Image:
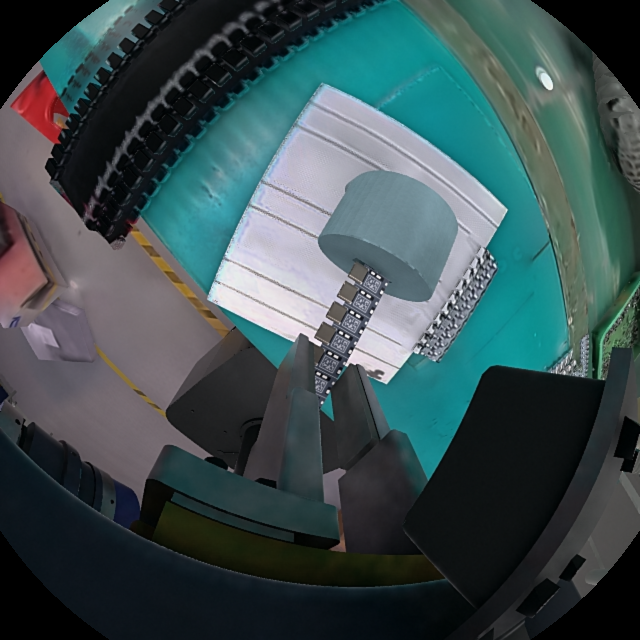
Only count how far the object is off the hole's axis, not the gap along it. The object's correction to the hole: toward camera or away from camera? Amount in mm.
Away from camera, 7 mm.

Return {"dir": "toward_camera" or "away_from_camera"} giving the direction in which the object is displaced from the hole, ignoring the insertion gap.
{"dir": "toward_camera"}

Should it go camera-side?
No.
